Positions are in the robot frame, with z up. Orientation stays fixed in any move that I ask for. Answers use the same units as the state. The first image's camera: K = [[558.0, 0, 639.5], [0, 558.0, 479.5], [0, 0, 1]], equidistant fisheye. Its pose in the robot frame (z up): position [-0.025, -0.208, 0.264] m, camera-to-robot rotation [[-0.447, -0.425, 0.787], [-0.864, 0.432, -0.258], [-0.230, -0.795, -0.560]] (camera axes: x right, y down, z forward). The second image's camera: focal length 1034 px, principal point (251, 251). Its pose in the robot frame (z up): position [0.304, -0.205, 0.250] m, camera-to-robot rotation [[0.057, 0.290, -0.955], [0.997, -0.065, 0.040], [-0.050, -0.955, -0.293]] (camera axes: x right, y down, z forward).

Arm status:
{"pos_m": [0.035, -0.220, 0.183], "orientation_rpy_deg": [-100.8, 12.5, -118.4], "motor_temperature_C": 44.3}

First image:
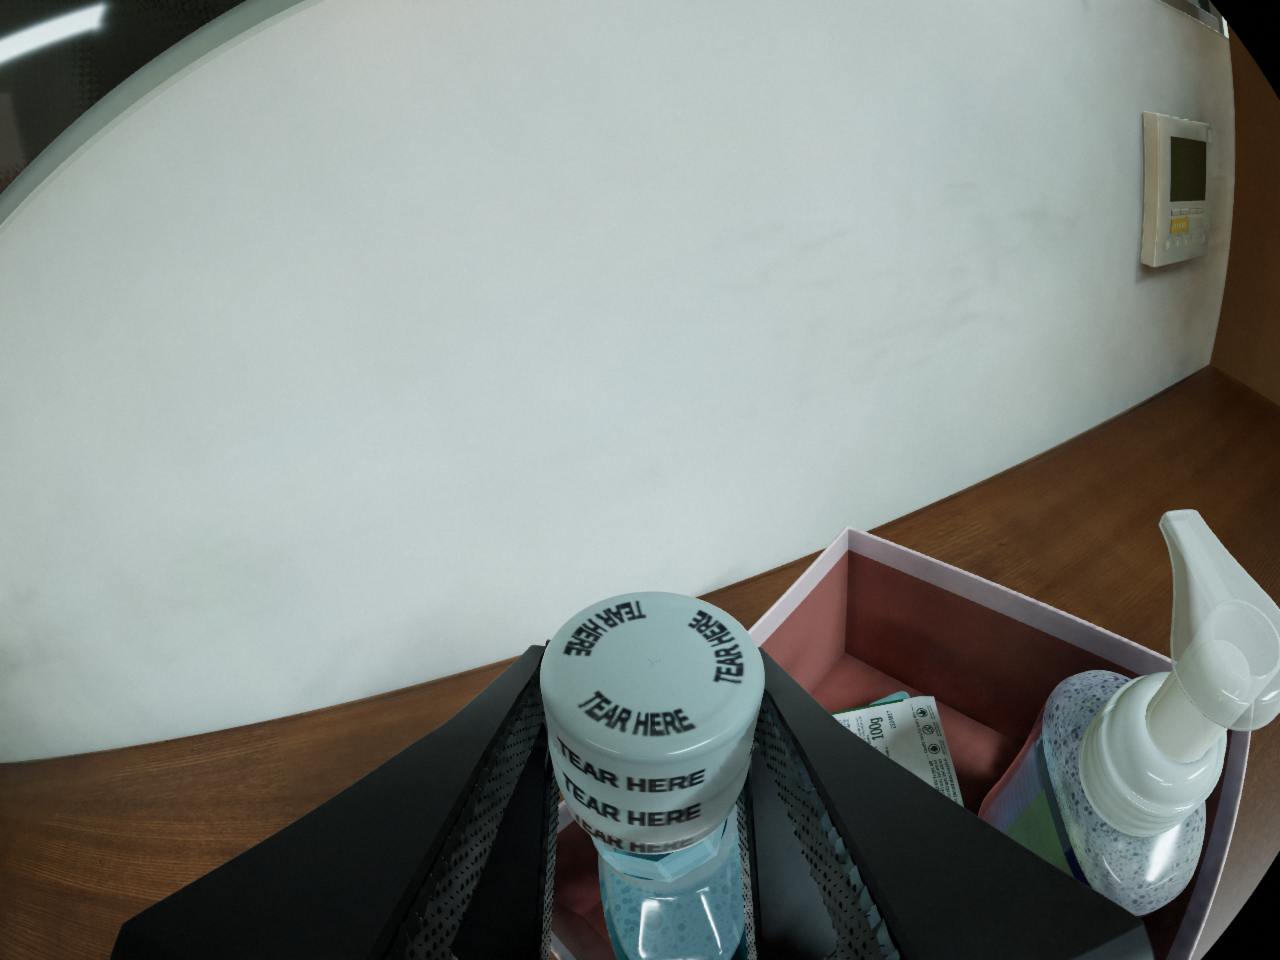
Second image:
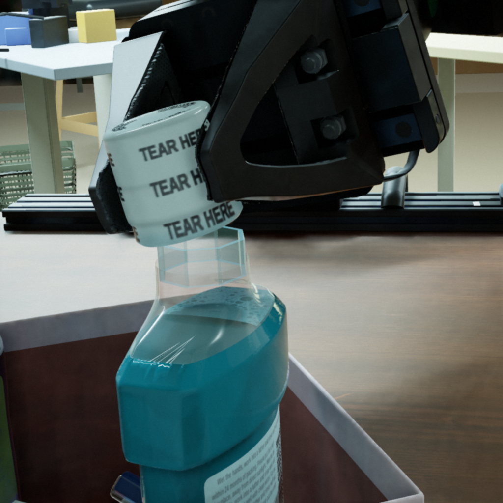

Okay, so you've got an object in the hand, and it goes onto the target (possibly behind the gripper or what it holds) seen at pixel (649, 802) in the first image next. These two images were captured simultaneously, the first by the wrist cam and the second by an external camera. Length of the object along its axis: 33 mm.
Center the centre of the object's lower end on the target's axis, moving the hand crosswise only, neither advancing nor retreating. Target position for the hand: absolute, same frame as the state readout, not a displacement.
[0.032, -0.217, 0.183]
